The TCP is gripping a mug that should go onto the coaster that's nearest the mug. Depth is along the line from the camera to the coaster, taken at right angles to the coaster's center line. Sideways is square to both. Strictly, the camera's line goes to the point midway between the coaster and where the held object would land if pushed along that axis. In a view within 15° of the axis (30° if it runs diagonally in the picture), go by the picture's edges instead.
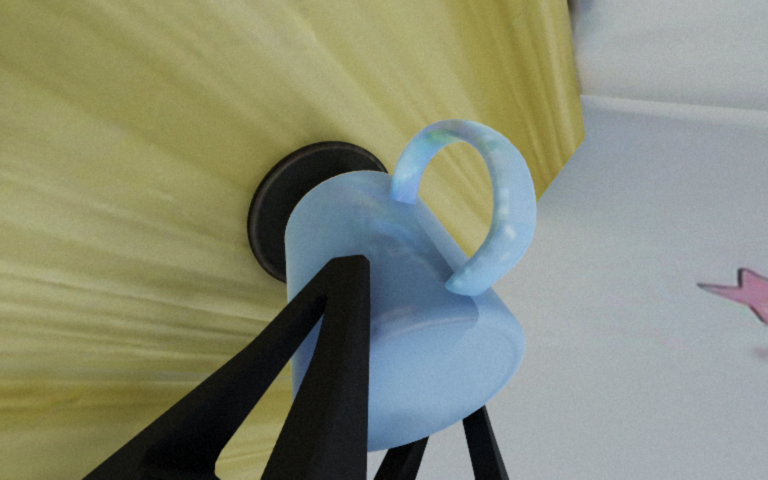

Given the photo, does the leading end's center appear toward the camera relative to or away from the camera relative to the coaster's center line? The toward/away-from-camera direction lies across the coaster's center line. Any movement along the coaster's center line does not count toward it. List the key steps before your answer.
Leading end at (359, 237), coaster at (332, 222)
Gap along the axis ≈ 45.7 mm
Pushed straight on, it lands at (325, 206)
Its miss has a component of 16.4 px toward the camera
Scale that way ≈ 1.2 px/mm
Offset = 16.4 / 1.2 = 13.7 mm
Final answer: Toward
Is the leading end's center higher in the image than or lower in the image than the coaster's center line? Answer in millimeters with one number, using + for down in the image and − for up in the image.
-5.0
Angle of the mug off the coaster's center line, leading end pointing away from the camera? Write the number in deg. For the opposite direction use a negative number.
8
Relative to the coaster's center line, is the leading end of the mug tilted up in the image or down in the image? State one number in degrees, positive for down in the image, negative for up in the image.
-17
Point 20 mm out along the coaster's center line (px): (345, 235)
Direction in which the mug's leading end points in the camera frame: [-0.28, -0.58, 0.77]
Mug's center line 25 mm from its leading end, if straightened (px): (384, 259)
